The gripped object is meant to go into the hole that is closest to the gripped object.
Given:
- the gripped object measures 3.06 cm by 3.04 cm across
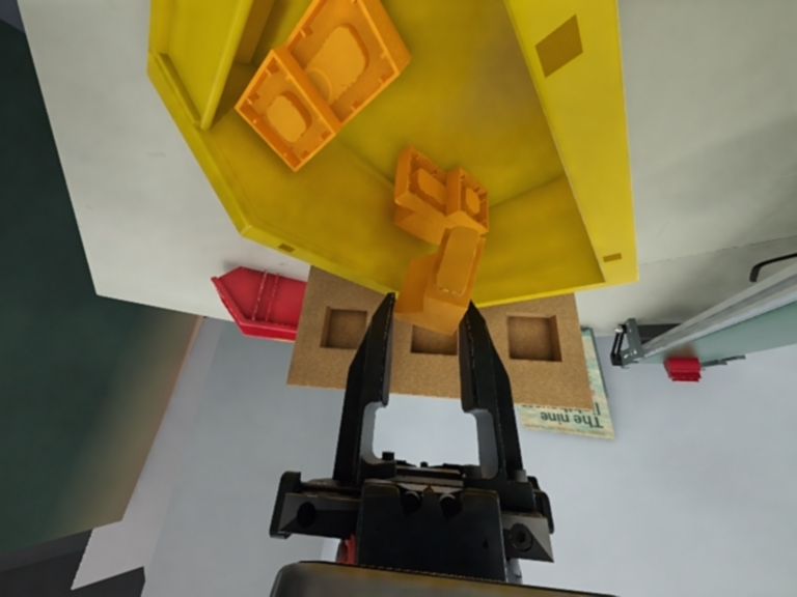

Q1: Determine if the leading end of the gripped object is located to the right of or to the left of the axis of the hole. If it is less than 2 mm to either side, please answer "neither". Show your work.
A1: Leading end at (431, 300), hole at (433, 331)
Gap along the axis ≈ 69.2 mm
Pushed straight in, it lands at (430, 328)
Its miss has a component of 3.8 px to the left
Scale that way ≈ 1.27 px/mm
Offset = 3.8 / 1.27 = 3.0 mm
Answer: Left
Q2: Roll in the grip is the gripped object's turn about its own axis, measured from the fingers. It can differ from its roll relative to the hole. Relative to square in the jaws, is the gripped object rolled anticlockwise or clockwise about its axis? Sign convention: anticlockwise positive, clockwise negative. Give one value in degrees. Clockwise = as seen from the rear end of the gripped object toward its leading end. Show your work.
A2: Across its leading end, its midline runs from (403, 293) to (459, 308)
Square in the fingers, that would run from (402, 300) to (460, 301)
So it's rolled about 16° clockwise
Answer: -16
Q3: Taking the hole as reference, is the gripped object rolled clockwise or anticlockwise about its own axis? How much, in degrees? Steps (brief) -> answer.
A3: Across its leading end, its midline runs from (403, 293) to (459, 308)
Matched to the hole, that would run from (402, 299) to (460, 301)
So it's rolled about 14° clockwise
Answer: Clockwise, 14°
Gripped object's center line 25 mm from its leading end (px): (432, 281)
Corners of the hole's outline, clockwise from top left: (412, 308), (457, 310), (457, 355), (409, 353)
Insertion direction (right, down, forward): [0.11, 0.33, 0.94]
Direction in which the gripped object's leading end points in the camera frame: [0.09, 0.34, 0.94]
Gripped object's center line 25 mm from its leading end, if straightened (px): (431, 282)
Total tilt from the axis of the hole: 1°
